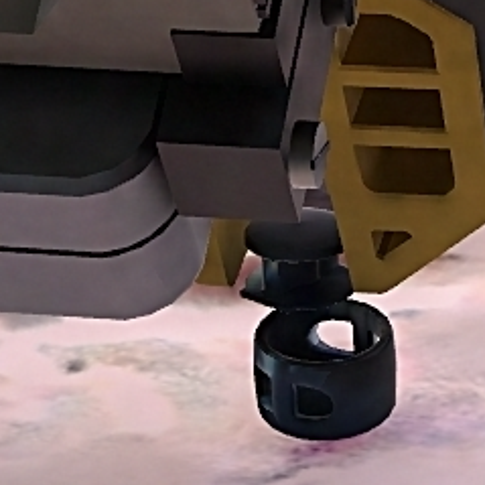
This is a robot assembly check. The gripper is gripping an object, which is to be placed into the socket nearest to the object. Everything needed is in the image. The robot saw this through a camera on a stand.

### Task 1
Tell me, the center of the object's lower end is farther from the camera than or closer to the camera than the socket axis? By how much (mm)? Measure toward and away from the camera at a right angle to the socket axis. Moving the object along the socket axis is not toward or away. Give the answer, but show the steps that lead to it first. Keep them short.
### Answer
Leading end at (301, 288), socket at (323, 330)
Gap along the axis ≈ 1.5 mm
Pushed straight in, it lands at (301, 299)
Its miss has a component of 32.5 px farther from the camera
Scale that way ≈ 4.39 px/mm
Offset = 32.5 / 4.39 = 7.4 mm
Answer: farther, 7.4 mm
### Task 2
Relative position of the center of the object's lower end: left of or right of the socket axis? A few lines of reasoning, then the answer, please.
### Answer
Leading end at (301, 288), socket at (323, 330)
Gap along the axis ≈ 1.5 mm
Pushed straight in, it lands at (301, 299)
Its miss has a component of 19.7 px left
Scale that way ≈ 8.58 px/mm
Offset = 19.7 / 8.58 = 2.3 mm
Answer: left
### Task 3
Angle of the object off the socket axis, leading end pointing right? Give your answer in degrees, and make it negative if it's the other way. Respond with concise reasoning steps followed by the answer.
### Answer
Leading end at (301, 288)
10 mm back along its center line: (298, 209)
If it were straight, that would be at (297, 213)
The difference has a component of 2.0 px right
At about 8.61 px/mm, that's 2.0 / 8.61 = 0.2 mm
Its back end leans asin(0.2 / 10) = 1° that way, so its leading end points left
Answer: -1
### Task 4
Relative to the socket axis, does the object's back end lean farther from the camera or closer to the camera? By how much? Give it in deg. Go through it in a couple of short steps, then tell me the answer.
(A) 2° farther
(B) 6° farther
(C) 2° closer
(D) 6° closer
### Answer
If it were straight, the object would be seen about 60° from end-on
It's seen about 66° from end-on
Its back end leans 66 - 60 = 6° farther from the camera, so its leading end points closer to the camera
Answer: B
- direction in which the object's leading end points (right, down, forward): [0.02, 0.94, 0.34]
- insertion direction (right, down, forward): [0.04, 0.90, 0.44]
